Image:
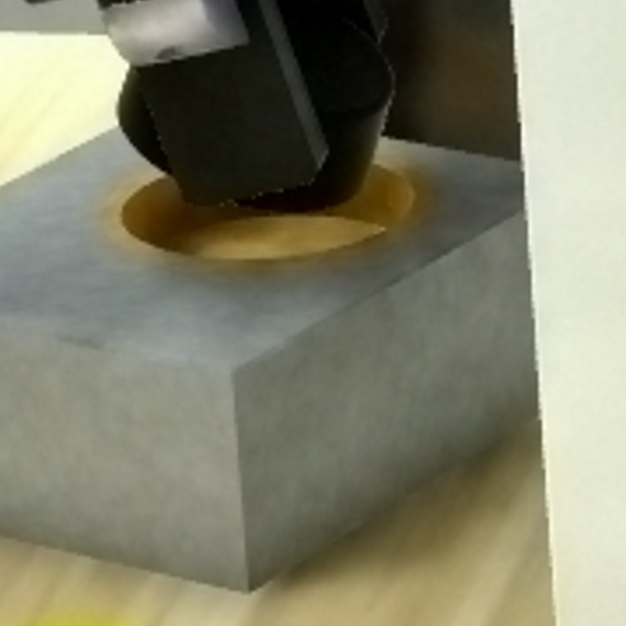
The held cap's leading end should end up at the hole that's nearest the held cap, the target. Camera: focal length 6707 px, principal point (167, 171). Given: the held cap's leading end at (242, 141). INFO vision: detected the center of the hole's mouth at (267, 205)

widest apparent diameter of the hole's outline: 294 px
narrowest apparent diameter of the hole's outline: 102 px
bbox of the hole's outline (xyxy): [120, 153, 413, 258]
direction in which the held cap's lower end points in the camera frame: [-0.26, 0.83, 0.49]
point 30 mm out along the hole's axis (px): (253, 15)
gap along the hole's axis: 10.5 mm
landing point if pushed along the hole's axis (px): (246, 206)
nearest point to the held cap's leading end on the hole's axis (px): (262, 139)
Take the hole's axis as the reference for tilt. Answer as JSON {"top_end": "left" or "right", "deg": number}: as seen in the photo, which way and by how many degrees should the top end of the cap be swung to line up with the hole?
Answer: {"top_end": "left", "deg": 19}
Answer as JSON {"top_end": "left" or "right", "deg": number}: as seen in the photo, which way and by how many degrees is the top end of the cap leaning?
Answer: {"top_end": "right", "deg": 19}
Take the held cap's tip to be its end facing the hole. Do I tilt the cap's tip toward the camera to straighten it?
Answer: Yes.
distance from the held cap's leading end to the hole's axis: 3.0 mm
